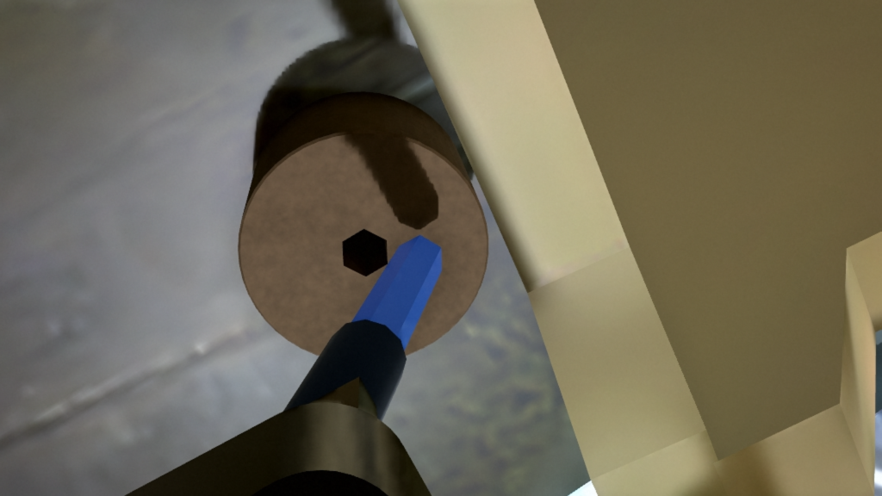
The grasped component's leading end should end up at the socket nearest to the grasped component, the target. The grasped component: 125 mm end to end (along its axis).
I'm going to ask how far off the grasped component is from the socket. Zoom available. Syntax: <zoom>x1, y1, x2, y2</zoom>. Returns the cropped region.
<zoom>340, 90, 610, 360</zoom>
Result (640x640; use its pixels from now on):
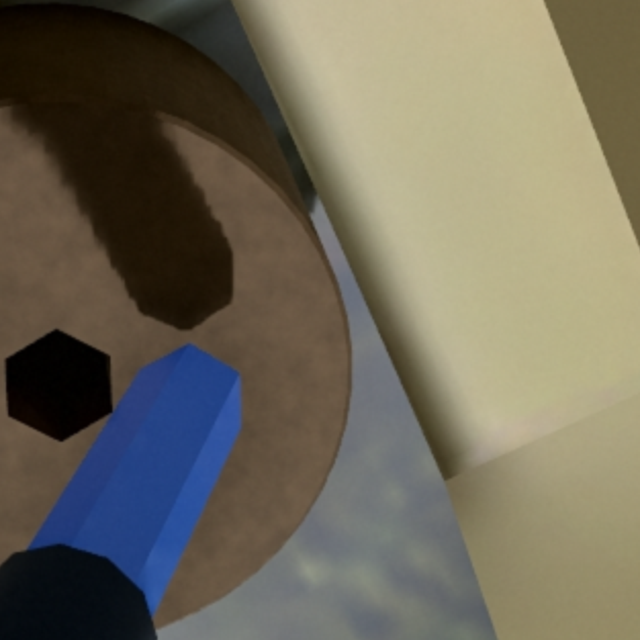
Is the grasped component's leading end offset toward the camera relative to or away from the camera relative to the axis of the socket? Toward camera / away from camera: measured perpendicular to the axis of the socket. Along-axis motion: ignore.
toward
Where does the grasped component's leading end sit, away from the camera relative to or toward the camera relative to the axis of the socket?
toward
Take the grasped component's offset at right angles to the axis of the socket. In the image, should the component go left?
Yes
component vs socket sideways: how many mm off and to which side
10.7 mm, right
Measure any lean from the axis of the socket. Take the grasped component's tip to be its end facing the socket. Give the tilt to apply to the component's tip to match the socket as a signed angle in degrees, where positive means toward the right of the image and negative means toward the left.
-14.3°
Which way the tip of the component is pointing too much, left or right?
It points too much to the right.
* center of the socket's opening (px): [58, 385]
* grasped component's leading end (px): [190, 398]
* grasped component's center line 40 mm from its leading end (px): [81, 599]
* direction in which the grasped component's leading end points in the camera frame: [0.16, -0.32, 0.94]
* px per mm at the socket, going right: 11.6
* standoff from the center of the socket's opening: 14.4 mm
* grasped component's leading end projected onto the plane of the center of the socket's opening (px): [177, 336]
